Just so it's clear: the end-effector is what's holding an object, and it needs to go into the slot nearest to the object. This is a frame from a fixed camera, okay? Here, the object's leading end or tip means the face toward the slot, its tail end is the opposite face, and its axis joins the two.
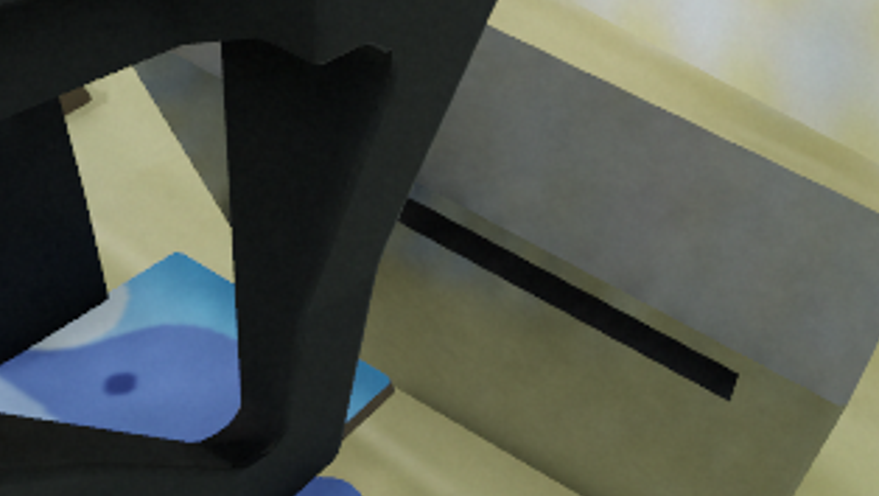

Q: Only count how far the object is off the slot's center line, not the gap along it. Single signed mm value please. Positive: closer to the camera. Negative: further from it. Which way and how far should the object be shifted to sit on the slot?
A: 32.8
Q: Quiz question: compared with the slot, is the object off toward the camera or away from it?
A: Away from it
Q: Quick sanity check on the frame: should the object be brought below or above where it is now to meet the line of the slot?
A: Below
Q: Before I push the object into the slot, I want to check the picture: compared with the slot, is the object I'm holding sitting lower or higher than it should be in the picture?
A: higher
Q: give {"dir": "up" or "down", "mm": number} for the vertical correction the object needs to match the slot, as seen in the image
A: {"dir": "down", "mm": 11.4}
